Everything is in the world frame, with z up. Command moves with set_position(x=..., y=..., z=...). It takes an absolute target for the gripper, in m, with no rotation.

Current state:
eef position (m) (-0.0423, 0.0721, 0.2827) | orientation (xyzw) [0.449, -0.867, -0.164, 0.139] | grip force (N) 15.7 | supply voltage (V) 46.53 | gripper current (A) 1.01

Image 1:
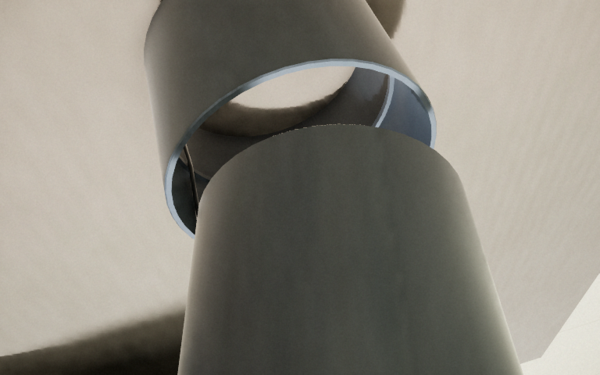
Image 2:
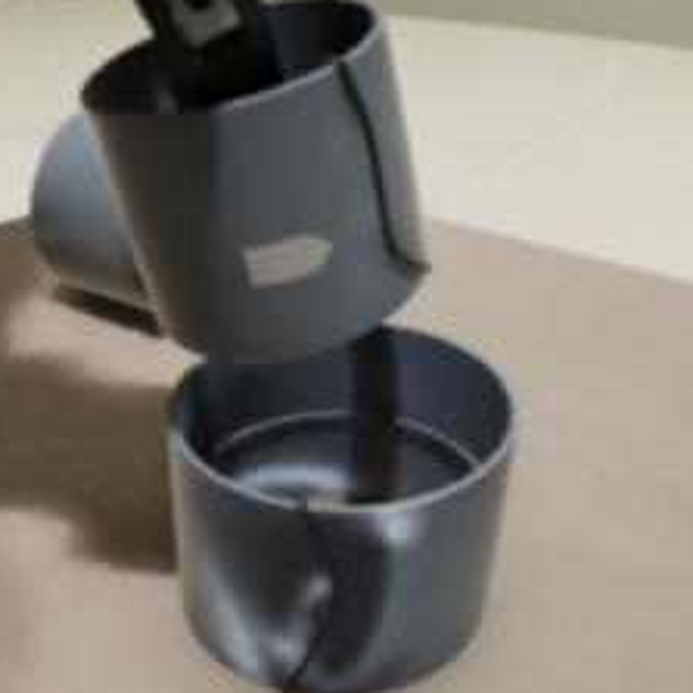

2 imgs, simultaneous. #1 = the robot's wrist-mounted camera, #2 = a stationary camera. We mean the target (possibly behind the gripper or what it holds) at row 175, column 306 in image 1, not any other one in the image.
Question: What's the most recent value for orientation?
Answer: [0.449, -0.867, -0.164, 0.139]

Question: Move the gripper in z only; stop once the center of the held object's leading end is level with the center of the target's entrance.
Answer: set_position(x=-0.0423, y=0.0721, z=0.2523)

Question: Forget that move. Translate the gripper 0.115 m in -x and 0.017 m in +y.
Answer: set_position(x=-0.1573, y=0.0891, z=0.2827)
